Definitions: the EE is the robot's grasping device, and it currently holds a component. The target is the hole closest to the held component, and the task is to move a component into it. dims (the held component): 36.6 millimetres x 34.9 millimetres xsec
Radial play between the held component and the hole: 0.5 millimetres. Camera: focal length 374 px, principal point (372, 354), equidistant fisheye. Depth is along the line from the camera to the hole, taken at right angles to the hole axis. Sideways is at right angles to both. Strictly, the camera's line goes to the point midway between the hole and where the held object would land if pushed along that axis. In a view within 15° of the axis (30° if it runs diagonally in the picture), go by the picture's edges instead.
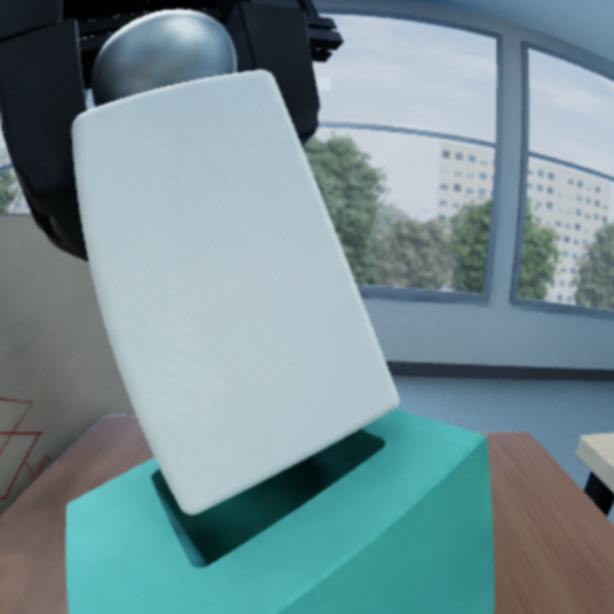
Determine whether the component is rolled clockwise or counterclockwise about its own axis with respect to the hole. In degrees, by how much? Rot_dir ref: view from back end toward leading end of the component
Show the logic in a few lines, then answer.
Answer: Across its leading end, its midline runs from (178, 468) to (353, 382)
Matched to the hole, that would run from (181, 476) to (344, 379)
So it's rolled about 10° clockwise
Final answer: clockwise, 10°
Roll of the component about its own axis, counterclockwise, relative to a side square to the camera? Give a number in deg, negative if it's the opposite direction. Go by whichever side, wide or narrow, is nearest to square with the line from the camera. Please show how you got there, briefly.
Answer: Across its leading end, its midline runs from (178, 468) to (353, 382)
Square to the camera, that would run from (178, 463) to (358, 385)
So it's rolled about 7° counterclockwise
Final answer: 7
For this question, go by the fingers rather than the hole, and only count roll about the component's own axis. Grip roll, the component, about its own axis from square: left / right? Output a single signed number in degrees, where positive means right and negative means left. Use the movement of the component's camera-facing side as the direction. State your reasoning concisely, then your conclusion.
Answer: Across its leading end, its midline runs from (178, 468) to (353, 382)
Square in the fingers, that would run from (180, 475) to (345, 379)
So it's rolled about 9° left
Final answer: -9
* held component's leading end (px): (268, 424)
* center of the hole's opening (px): (252, 463)
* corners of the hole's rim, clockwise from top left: (149, 474), (287, 399), (391, 442), (195, 573)
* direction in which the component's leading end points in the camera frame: [0.26, 0.91, 0.33]
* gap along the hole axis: 6.2 mm
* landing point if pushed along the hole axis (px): (279, 452)
